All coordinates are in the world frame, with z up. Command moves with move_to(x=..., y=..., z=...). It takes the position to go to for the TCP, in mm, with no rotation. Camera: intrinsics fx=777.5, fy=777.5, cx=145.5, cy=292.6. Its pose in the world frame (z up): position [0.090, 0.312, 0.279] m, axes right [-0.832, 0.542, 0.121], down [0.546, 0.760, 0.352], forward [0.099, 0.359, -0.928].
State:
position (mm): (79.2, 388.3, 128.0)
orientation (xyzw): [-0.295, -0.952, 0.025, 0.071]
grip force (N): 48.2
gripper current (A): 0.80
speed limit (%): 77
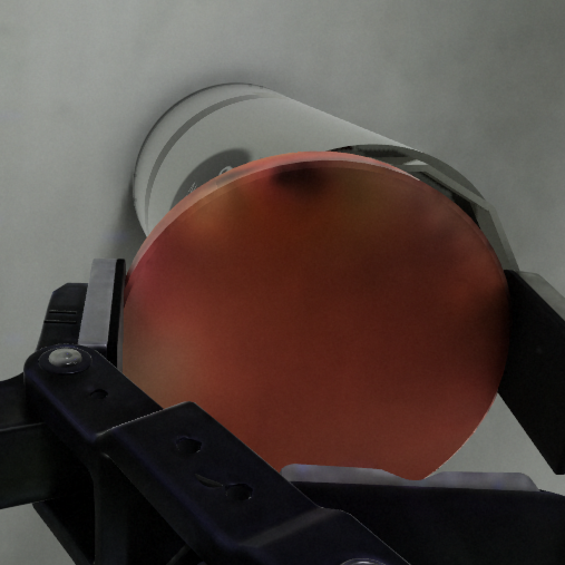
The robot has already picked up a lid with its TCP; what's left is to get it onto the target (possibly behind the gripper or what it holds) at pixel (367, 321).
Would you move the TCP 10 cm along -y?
move_to(x=79.2, y=288.3, z=128.0)

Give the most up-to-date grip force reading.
48.2 N

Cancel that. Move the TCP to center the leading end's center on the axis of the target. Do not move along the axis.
move_to(x=65.3, y=398.0, z=128.0)
